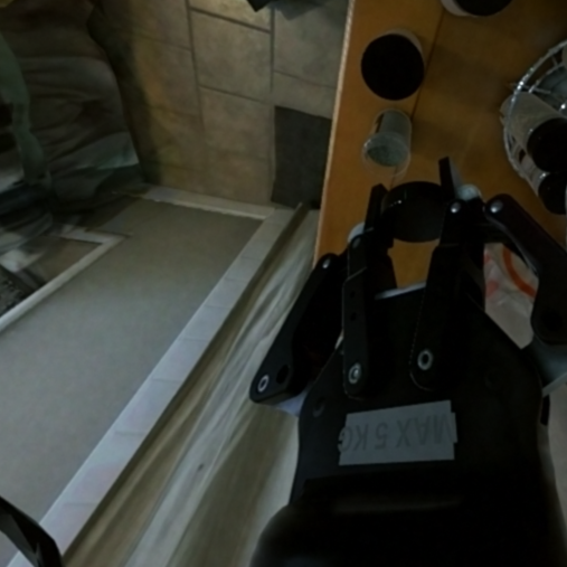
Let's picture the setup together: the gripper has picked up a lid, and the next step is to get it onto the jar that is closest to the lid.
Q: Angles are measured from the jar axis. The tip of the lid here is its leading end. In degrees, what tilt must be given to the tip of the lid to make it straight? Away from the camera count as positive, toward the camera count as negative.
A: +11°
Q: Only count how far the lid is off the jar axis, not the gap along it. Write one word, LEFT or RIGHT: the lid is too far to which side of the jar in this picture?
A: RIGHT
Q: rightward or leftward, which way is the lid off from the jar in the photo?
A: rightward
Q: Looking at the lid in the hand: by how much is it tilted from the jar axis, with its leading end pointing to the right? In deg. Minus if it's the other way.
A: -2
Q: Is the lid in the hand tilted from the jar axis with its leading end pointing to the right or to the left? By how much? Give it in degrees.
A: left, 2 degrees
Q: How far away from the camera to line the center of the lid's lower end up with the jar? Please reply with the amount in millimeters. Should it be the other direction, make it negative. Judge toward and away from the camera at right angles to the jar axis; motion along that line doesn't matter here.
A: 15.0
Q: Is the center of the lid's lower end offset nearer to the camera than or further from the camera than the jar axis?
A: nearer
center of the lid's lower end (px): (418, 205)
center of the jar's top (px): (385, 158)
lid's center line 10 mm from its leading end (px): (418, 219)
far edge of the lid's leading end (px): (414, 226)
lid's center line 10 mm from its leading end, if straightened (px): (418, 217)
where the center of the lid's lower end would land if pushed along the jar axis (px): (417, 146)
